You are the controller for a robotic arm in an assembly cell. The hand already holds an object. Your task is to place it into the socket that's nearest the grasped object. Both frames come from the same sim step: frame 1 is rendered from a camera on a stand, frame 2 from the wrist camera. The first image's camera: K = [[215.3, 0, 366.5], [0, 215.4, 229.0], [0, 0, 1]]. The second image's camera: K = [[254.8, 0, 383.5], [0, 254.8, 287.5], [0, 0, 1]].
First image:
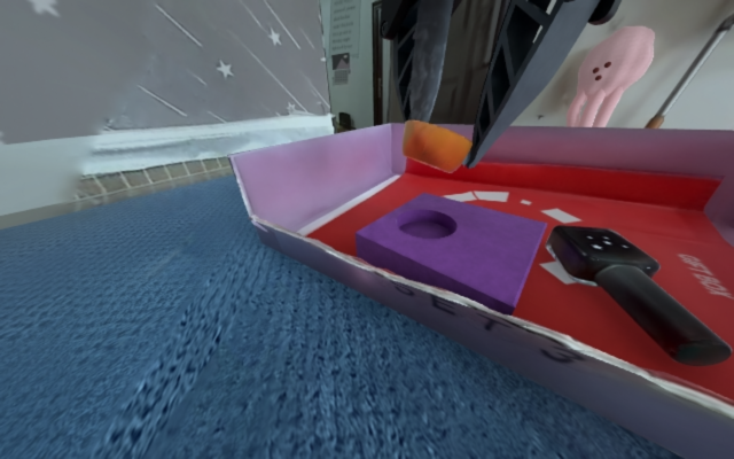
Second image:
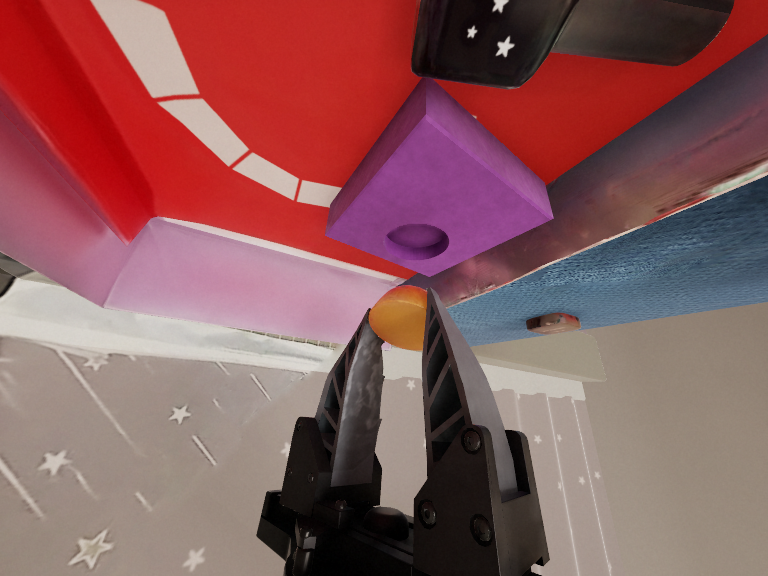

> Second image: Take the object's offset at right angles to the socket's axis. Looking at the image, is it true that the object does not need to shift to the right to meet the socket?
No
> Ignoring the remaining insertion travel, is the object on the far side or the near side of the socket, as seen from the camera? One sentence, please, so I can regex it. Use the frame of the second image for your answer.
It is on the far side.
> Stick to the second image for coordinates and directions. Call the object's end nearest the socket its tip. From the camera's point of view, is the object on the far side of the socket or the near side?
The far side
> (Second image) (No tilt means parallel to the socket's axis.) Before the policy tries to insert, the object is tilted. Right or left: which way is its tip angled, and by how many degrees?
Right, 10.9 degrees
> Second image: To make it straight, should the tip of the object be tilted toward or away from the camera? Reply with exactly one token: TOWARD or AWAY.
TOWARD
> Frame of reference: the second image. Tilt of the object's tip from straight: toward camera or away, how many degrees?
Away, 22.1°
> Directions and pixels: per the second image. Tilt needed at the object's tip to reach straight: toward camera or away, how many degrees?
Toward, 22.1°
